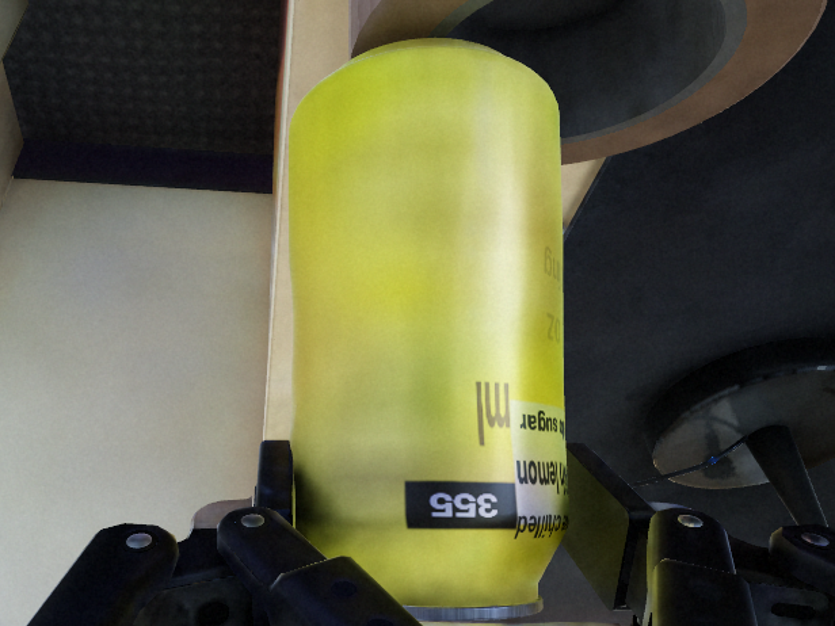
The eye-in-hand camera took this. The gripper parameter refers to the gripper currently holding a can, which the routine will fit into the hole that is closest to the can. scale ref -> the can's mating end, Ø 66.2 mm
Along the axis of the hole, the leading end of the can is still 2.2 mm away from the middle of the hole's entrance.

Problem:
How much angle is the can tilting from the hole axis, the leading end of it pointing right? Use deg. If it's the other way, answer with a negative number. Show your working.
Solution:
Leading end at x=420, y=99
50 mm back along its center line: x=420, y=291
If it were straight, that would be at x=425, y=290
The difference has a component of 4.6 px left
At about 4.16 px/mm, that's 4.6 / 4.16 = 1.1 mm
Its tail end leans asin(1.1 / 50) = 1° that way, so its leading end points right
So: 1

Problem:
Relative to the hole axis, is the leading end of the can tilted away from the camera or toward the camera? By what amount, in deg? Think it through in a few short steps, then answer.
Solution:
Leading end at x=420, y=99
50 mm back along its center line: x=420, y=291
If it were straight, that would be at x=425, y=290
The difference has a component of 0.3 px away from the camera
At about 1.26 px/mm, that's 0.3 / 1.26 = 0.2 mm
Its tail end leans asin(0.2 / 50) = 0° that way
So: 0°

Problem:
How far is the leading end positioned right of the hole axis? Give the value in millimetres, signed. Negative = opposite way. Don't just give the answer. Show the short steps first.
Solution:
Leading end at x=420, y=99, hole at x=565, y=70
Gap along the axis ≈ 2.2 mm
Pushed straight in, it lands at x=420, y=91
Its miss has a component of 145.8 px left
Scale that way ≈ 4.21 px/mm
Offset = 145.8 / 4.21 = 34.6 mm
So: -34.6

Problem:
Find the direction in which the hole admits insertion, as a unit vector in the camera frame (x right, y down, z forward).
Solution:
[0.00, -0.99, 0.15]

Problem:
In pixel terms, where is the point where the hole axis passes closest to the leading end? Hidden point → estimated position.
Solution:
x=565, y=79
